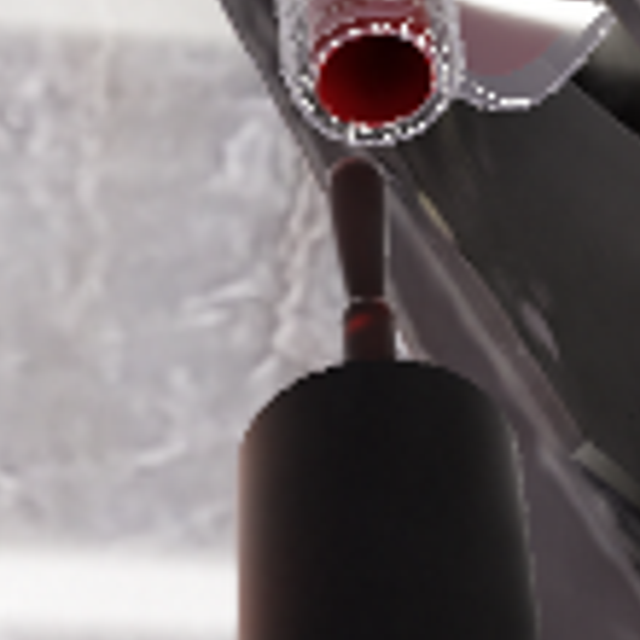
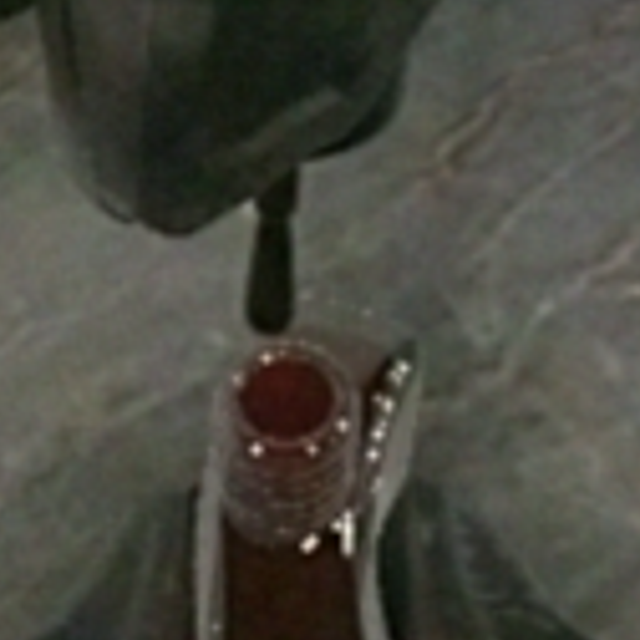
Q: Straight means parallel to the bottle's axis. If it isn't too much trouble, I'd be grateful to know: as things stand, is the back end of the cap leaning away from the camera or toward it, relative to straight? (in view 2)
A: Away
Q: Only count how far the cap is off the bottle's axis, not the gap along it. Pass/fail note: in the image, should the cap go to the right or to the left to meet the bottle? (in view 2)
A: To the right
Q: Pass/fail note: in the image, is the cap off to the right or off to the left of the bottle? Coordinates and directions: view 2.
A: Off to the left
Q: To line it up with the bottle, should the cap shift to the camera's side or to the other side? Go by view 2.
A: the camera's side
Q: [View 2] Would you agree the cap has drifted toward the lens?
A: No
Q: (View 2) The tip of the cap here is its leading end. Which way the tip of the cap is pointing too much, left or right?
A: It points too much to the left.
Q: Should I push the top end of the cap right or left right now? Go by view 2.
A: Left
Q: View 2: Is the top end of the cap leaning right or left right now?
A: Right
